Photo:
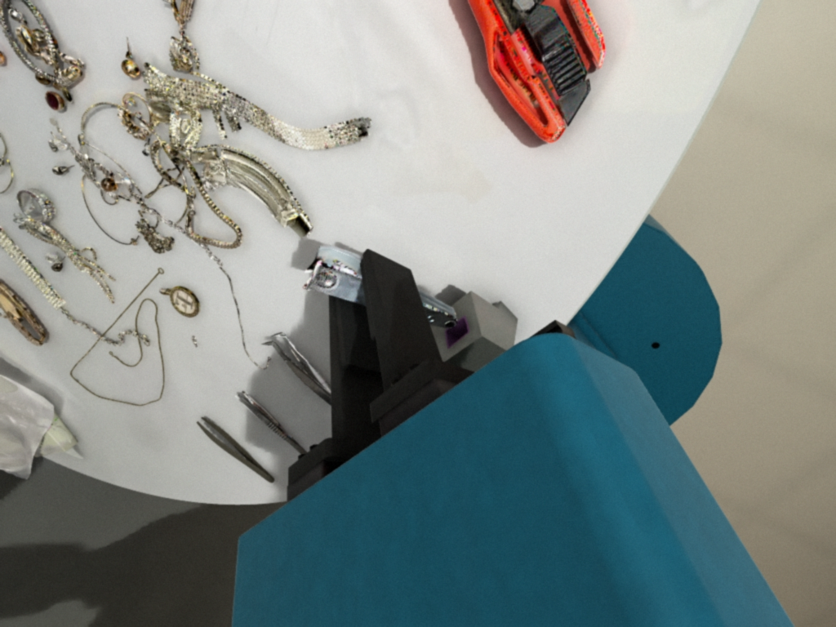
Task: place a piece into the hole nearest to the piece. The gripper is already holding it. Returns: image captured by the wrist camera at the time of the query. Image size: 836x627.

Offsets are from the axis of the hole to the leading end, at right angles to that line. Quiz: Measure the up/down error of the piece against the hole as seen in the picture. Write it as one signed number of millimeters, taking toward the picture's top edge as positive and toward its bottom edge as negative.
+4 mm
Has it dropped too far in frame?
No
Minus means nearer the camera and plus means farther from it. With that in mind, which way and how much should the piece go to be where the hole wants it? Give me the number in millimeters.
-3 mm
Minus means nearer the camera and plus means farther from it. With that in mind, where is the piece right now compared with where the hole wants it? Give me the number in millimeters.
+3 mm
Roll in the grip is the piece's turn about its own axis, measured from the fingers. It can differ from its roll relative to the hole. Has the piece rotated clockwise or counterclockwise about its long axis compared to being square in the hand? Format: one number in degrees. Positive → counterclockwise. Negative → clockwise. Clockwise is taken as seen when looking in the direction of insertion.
-5
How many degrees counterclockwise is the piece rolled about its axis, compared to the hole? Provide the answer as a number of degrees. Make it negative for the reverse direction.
-4
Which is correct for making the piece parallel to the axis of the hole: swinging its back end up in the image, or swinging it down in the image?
up
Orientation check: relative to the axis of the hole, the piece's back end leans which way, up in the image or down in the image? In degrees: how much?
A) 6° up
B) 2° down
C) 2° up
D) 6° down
D
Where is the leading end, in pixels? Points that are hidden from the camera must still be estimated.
[454, 321]
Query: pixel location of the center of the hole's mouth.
[456, 332]
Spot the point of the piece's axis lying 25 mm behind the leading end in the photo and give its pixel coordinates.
[415, 304]
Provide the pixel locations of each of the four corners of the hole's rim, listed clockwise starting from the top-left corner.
[445, 330], [464, 316], [468, 333], [448, 346]
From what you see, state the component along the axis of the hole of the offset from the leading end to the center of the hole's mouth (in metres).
0.002
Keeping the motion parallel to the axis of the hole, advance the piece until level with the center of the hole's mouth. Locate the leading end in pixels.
[457, 323]
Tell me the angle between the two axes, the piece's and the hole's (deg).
6
